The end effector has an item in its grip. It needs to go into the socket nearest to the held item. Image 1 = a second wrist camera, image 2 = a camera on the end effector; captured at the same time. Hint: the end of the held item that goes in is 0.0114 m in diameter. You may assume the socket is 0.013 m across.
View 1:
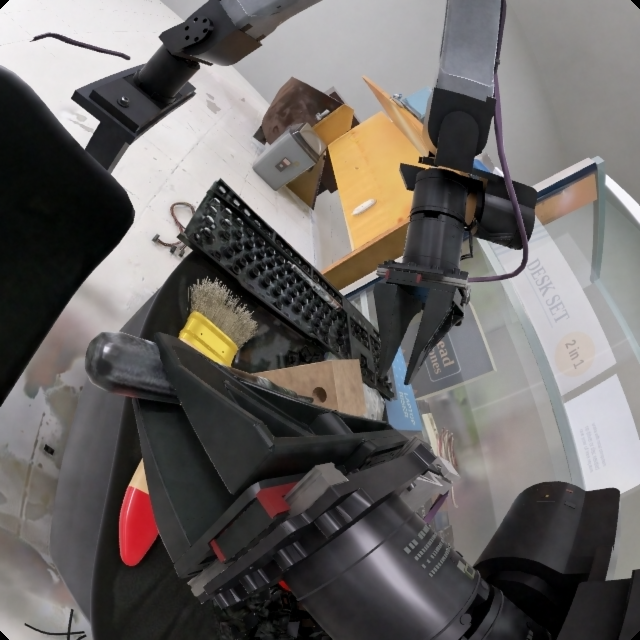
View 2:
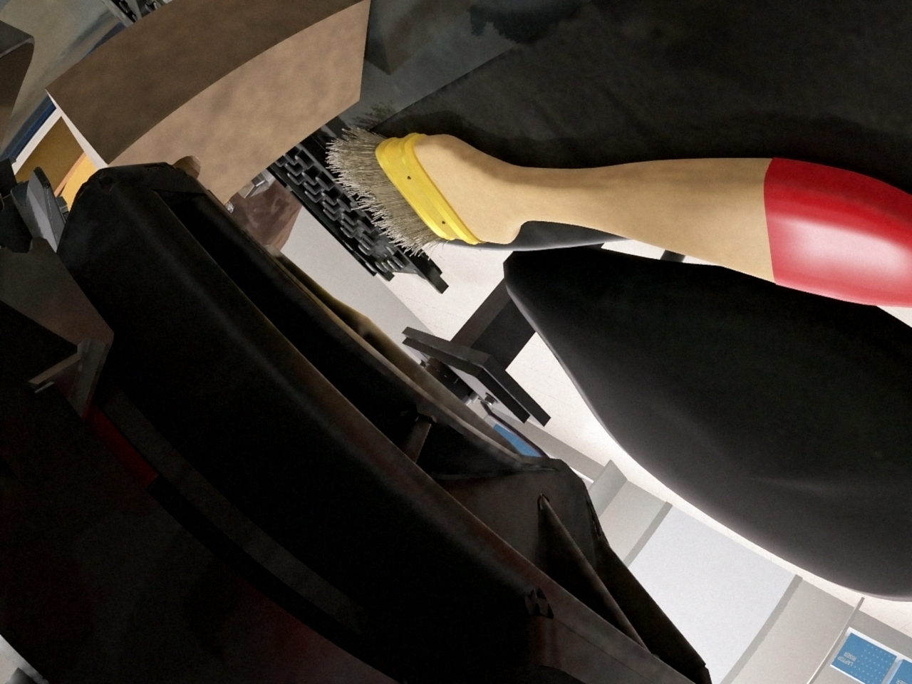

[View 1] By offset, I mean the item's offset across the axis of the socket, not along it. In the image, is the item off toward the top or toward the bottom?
Bottom

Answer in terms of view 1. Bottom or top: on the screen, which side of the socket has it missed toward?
bottom

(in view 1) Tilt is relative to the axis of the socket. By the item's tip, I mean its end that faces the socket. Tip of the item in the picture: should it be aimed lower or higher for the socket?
higher

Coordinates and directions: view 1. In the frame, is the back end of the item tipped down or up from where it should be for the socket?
up
